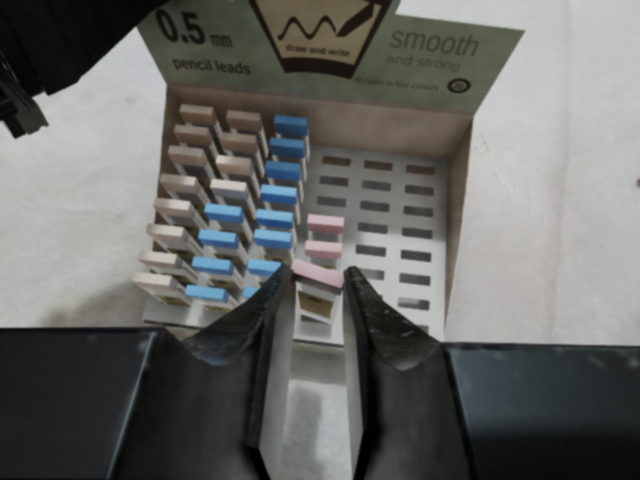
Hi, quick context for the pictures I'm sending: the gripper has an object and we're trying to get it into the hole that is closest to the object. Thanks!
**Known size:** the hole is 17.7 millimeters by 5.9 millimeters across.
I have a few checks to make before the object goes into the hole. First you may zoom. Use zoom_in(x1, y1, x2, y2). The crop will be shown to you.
zoom_in(260, 260, 360, 360)
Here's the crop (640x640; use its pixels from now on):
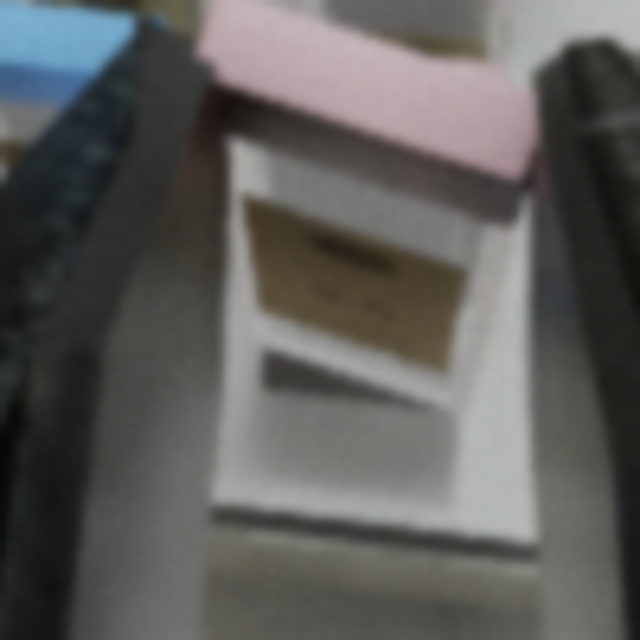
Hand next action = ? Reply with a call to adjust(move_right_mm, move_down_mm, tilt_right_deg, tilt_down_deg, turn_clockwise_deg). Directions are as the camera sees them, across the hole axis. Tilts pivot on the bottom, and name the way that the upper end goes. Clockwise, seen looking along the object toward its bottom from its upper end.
adjust(-0.1, -3.2, -1, 0, -12)
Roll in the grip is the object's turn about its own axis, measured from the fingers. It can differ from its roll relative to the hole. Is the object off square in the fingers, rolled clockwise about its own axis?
Yes
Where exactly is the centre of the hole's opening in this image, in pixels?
(364, 368)
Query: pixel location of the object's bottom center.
(363, 346)
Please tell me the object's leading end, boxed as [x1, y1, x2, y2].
[239, 274, 487, 419]
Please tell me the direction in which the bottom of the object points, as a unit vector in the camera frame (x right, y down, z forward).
[-0.01, 0.34, 0.94]
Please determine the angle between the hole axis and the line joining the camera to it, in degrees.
10°
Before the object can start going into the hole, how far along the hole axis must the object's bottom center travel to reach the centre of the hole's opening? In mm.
Hard to tell when looking along the axis: probably 17 to 42 mm. A look from the side would settle it.
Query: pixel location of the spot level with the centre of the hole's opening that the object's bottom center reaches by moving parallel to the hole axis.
(365, 405)
